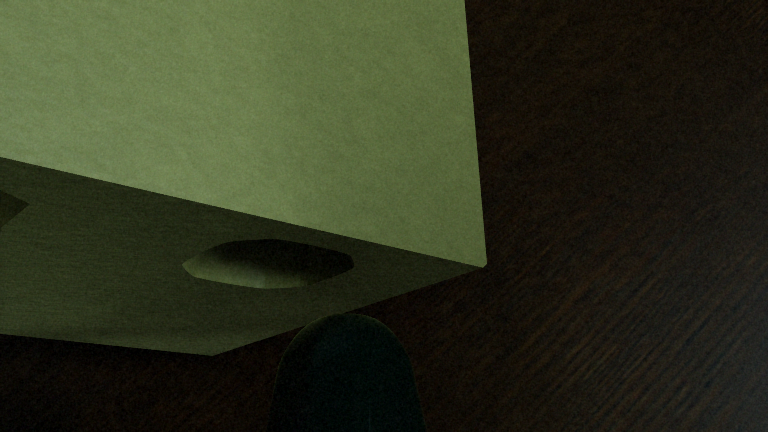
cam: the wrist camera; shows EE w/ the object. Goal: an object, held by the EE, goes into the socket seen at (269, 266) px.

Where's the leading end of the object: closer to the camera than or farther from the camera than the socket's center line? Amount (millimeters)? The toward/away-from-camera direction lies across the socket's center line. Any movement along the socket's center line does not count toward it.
12 mm closer
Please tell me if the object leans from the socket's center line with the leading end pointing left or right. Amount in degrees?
0 deg
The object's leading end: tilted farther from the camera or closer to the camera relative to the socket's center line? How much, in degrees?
0 deg
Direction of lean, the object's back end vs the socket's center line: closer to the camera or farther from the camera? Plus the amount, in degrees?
0 deg
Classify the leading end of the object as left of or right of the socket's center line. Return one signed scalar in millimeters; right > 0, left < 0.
9
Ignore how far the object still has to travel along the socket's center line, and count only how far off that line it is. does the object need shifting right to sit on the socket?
no
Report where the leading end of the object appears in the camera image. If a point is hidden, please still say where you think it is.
(344, 316)
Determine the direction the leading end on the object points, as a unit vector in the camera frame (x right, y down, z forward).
[-0.03, -0.94, 0.33]
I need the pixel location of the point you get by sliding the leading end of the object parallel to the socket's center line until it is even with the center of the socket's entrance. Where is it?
(342, 236)
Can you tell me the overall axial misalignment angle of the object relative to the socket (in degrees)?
1
